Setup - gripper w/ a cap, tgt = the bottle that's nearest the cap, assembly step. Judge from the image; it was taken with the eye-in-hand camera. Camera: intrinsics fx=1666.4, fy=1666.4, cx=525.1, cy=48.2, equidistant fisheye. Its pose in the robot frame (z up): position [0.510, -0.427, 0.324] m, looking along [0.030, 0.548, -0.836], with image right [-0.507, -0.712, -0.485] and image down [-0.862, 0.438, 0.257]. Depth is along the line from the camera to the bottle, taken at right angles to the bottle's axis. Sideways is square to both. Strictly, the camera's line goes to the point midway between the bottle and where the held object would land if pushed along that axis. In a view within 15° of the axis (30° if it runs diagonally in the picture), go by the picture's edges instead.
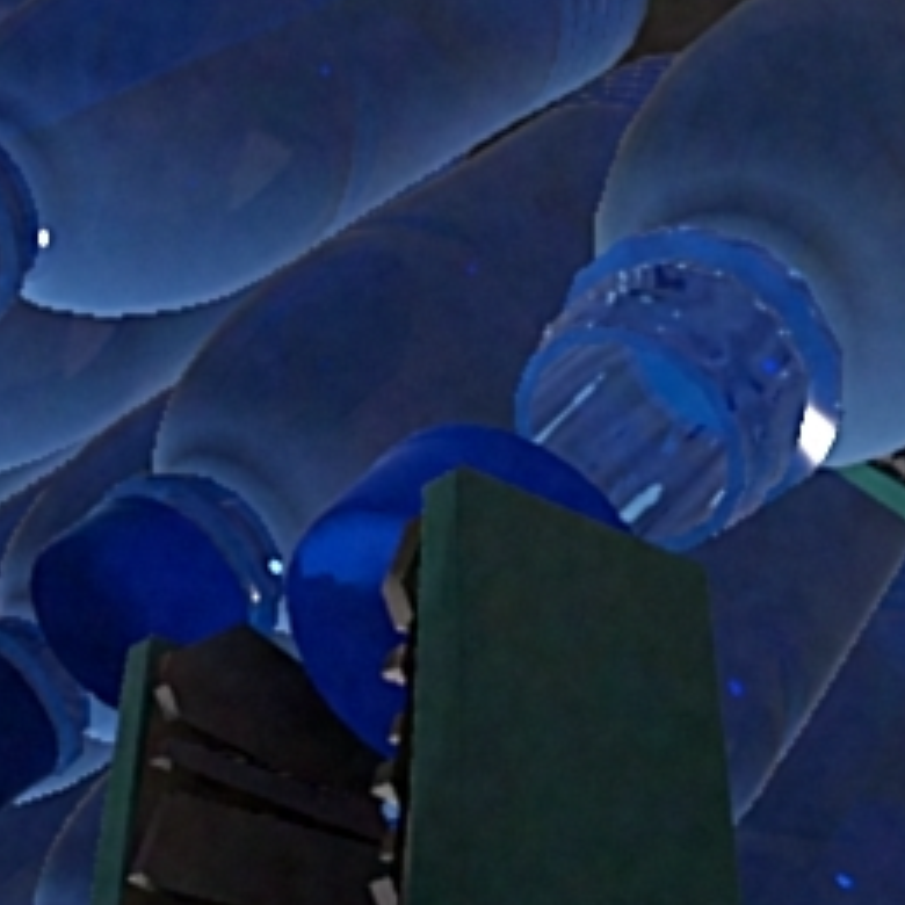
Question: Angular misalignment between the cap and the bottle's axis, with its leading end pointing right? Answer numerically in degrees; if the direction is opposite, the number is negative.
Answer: 0

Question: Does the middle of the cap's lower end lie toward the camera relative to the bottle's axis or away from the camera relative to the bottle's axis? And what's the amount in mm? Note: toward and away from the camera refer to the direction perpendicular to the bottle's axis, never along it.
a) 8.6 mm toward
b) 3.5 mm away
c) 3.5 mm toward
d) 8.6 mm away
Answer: b

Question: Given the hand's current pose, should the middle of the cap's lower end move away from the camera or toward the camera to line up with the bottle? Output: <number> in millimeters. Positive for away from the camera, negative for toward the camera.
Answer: -3.5

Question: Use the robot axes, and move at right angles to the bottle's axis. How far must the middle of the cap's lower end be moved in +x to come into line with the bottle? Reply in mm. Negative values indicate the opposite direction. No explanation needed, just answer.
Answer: 1.7

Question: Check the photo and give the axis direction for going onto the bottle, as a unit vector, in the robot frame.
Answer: [0.00, 0.00, -1.00]

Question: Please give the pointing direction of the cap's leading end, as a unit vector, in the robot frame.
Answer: [0.00, -0.01, -1.00]
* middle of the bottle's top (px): [625, 442]
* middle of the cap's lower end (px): [504, 573]
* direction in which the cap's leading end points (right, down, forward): [0.49, -0.27, 0.83]
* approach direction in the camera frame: [0.49, -0.26, 0.84]

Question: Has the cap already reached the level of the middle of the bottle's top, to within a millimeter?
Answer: no
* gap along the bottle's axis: 20.2 mm
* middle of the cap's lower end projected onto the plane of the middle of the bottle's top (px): [609, 467]
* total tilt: 1°
